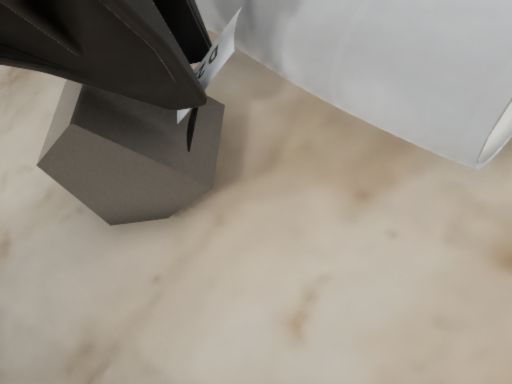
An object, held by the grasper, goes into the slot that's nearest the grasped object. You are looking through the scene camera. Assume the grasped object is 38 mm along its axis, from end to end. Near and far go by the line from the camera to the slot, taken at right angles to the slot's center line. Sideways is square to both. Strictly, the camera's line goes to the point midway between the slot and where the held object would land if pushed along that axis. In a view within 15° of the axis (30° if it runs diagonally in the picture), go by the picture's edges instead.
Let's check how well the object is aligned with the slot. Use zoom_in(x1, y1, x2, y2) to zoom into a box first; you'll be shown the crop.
zoom_in(130, 0, 320, 190)
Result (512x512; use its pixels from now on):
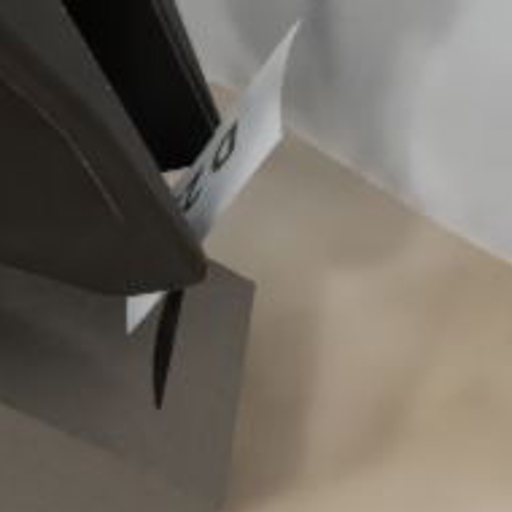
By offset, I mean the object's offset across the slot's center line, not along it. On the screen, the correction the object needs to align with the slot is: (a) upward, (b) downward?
(b) downward
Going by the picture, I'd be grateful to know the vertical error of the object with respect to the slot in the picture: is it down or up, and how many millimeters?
Up, 8.3 mm
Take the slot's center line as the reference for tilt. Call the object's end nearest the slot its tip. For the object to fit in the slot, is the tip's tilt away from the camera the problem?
Yes
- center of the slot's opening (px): [164, 341]
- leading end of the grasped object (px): [131, 275]
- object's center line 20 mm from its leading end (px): [206, 176]
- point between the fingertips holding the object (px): [167, 226]
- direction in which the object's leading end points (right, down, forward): [-0.52, 0.42, 0.75]
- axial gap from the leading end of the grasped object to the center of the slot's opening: 0.25 cm
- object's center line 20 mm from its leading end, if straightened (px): [224, 188]
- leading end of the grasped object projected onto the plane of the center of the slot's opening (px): [120, 285]
